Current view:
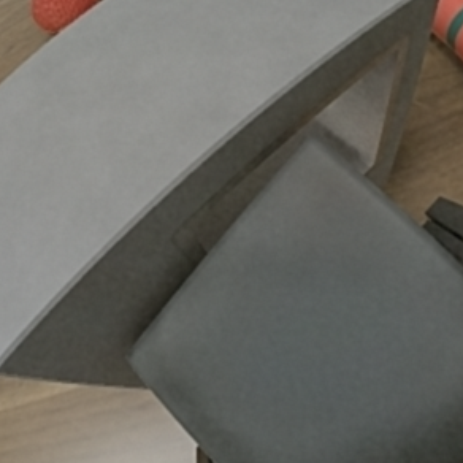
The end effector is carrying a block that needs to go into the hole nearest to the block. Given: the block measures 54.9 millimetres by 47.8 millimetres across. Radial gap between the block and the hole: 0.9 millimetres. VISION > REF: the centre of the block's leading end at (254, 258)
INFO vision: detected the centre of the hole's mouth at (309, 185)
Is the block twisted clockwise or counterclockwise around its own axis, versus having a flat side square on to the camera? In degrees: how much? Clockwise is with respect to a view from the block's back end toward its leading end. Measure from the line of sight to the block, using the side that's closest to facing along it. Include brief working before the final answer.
Across its leading end, its midline runs from (182, 342) to (336, 165)
Square to the camera, that would run from (170, 343) to (338, 174)
So it's rolled about 13° counterclockwise
So: Counterclockwise, 13 deg

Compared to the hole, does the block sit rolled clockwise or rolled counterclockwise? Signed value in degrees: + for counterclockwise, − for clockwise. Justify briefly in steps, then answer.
Across its leading end, its midline runs from (182, 342) to (336, 165)
Matched to the hole, that would run from (164, 342) to (338, 180)
So it's rolled about 20° counterclockwise
So: 20

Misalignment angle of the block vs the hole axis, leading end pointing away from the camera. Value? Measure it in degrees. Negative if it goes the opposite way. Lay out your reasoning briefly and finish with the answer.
If it were straight, the block would be seen about 72° from end-on
It's seen about 73° from end-on
Its back end leans 73 - 72 = 1° away from the camera, so its leading end points toward the camera
So: -1

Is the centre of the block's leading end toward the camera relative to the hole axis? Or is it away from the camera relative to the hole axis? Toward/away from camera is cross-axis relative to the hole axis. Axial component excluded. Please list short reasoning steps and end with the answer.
Leading end at (254, 258), hole at (309, 185)
Gap along the axis ≈ 2.7 mm
Pushed straight in, it lands at (246, 250)
Its miss has a component of 4.4 px toward the camera
Scale that way ≈ 1.46 px/mm
Offset = 4.4 / 1.46 = 3.0 mm
So: Toward

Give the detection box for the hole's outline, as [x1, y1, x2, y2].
[189, 46, 400, 296]

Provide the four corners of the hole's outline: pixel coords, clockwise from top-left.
(189, 228), (400, 46), (374, 164), (238, 296)

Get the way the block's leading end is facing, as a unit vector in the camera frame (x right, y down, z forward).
[-0.69, -0.68, 0.25]

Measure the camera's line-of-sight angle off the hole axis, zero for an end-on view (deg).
71 deg

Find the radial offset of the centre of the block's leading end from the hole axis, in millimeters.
21.0 mm
